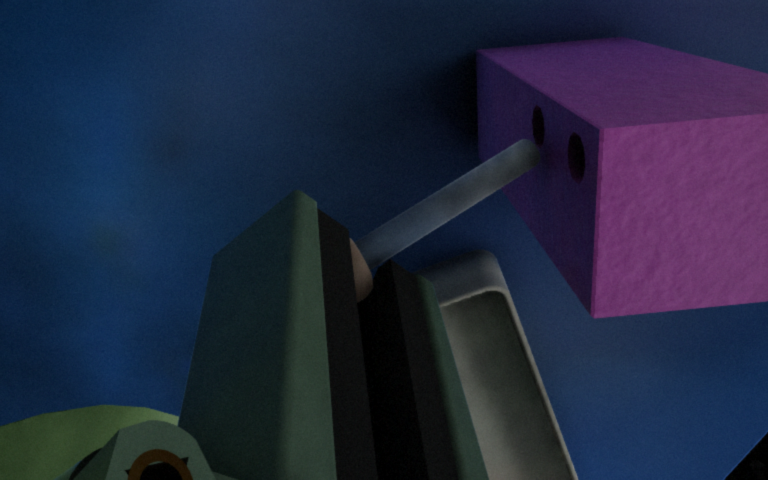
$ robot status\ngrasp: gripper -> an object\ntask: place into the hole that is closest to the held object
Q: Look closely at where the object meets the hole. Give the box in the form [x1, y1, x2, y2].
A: [390, 40, 600, 250]
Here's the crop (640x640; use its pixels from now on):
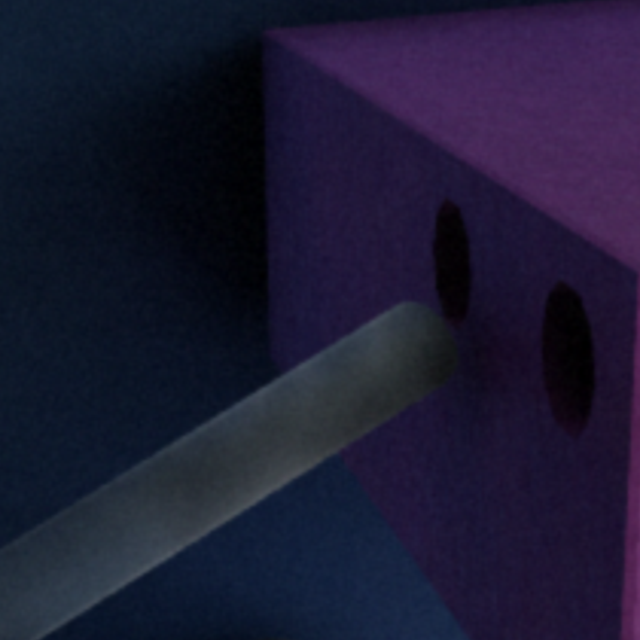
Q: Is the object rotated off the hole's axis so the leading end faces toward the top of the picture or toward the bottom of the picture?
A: Up
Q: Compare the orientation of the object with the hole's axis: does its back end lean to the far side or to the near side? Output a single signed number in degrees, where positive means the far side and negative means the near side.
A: -13
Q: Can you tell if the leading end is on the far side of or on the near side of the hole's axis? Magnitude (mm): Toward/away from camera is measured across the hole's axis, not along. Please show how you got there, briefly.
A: Leading end at (436, 335), hole at (451, 264)
Gap along the axis ≈ 1.8 mm
Pushed straight in, it lands at (464, 332)
Its miss has a component of 8.4 px to the near side
Scale that way ≈ 4.12 px/mm
Offset = 8.4 / 4.12 = 2.0 mm
Answer: 2.0 mm to the near side
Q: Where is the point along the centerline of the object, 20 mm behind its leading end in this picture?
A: (182, 487)
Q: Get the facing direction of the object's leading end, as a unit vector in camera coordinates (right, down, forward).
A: [0.85, -0.51, 0.17]
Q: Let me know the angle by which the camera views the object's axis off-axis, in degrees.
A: 65
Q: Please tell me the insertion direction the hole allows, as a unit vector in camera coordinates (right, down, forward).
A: [1.00, -0.10, 0.02]
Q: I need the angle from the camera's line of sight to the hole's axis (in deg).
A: 75
